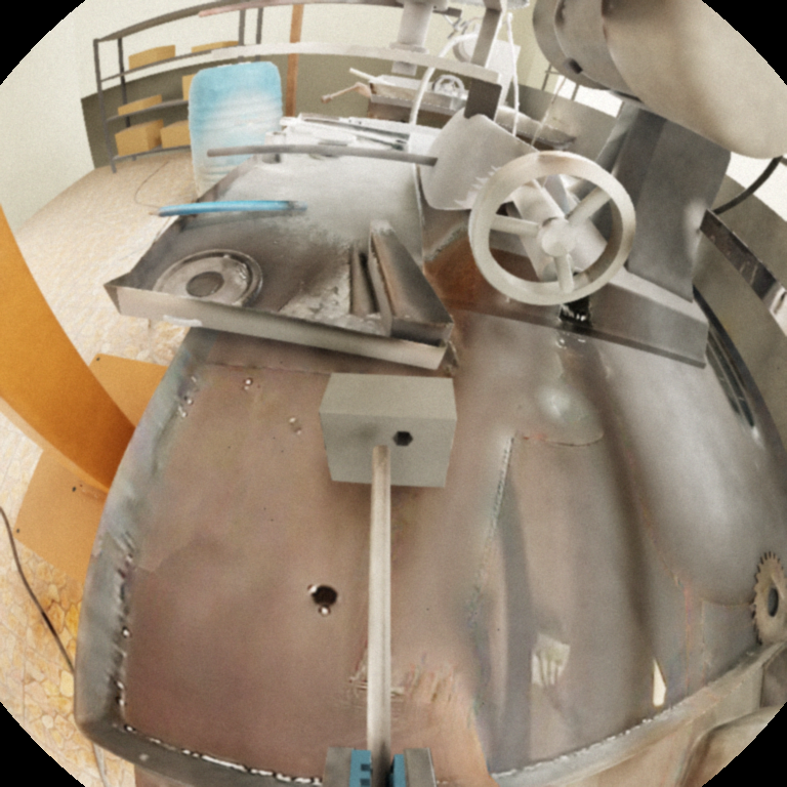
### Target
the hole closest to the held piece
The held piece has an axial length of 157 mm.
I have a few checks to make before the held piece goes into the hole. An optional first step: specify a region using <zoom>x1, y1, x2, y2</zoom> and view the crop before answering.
<zoom>300, 390, 450, 540</zoom>
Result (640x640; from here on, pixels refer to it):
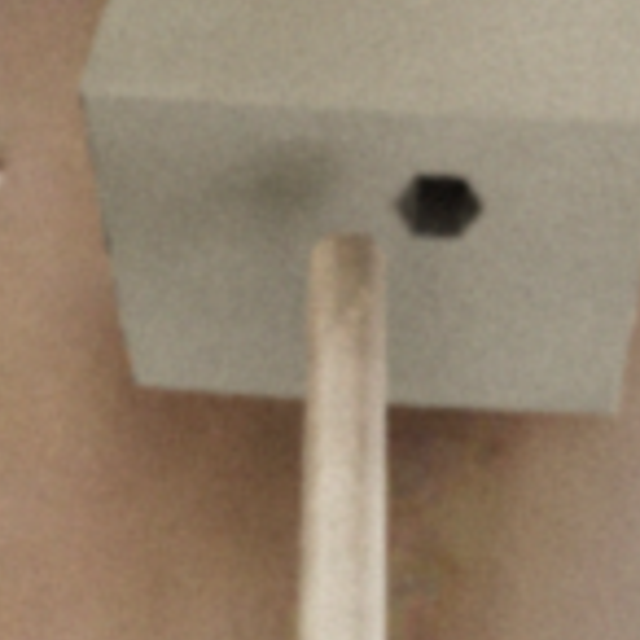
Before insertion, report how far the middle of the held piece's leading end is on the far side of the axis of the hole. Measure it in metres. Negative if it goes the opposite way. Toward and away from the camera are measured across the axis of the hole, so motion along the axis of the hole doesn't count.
-0.003
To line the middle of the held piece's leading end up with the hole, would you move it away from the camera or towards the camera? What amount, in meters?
Away, 0.003 m
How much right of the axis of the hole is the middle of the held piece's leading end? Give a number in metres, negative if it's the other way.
-0.007
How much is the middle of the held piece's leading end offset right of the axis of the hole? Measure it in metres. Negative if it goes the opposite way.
-0.007
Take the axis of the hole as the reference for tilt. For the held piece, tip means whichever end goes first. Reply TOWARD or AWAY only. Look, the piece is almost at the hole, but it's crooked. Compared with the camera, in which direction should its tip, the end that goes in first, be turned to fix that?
AWAY
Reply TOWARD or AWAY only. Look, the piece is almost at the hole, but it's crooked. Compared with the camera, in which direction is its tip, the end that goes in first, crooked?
TOWARD
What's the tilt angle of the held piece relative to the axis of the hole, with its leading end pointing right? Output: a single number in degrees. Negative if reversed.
-4.6
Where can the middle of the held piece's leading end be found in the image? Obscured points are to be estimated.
[348, 251]
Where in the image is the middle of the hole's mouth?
[438, 207]
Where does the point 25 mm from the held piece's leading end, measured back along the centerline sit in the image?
[343, 572]
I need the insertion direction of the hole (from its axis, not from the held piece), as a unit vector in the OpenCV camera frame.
[0.07, -0.61, 0.79]
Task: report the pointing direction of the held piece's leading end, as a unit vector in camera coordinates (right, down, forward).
[0.00, -0.75, 0.66]
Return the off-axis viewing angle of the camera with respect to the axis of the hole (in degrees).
45.5°
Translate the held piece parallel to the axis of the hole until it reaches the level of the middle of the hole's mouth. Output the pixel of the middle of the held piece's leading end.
[358, 171]
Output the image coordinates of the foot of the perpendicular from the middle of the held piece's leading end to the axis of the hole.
[433, 287]
